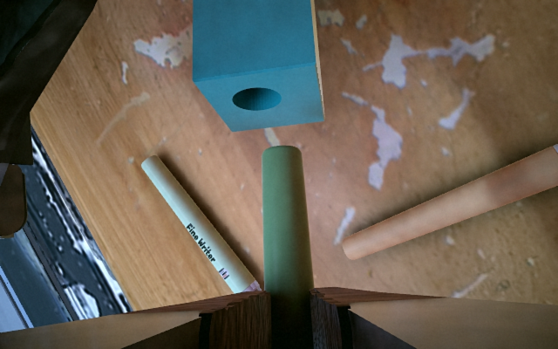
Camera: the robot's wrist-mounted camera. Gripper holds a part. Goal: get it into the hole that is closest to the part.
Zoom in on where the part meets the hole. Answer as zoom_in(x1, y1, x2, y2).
zoom_in(190, 70, 450, 330)
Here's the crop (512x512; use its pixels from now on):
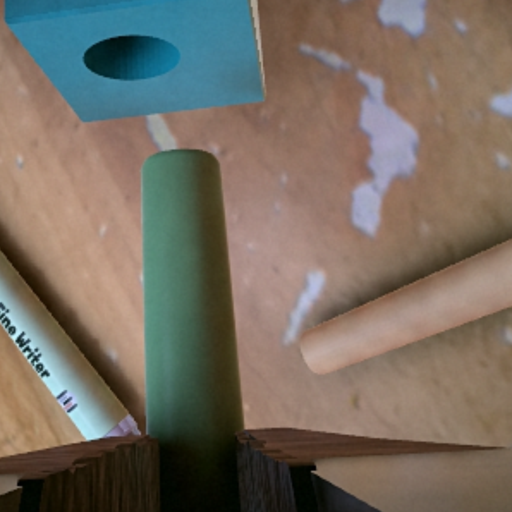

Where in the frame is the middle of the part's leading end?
(180, 160)

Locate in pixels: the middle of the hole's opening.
(131, 59)

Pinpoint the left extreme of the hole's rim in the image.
(83, 61)

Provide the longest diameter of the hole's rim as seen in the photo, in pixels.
97 px

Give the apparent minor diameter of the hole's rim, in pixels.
45 px

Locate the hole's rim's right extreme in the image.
(180, 56)

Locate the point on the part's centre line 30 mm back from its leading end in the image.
(195, 425)

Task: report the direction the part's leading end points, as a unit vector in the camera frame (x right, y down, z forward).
[-0.05, -0.95, 0.30]

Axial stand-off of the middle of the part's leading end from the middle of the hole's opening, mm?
12.4 mm

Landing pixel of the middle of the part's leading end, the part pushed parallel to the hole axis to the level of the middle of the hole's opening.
(174, 63)

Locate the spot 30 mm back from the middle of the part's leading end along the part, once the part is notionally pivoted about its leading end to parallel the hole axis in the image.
(195, 425)

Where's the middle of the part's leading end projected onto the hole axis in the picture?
(135, 156)

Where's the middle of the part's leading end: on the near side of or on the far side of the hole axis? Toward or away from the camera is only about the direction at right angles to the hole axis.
far side
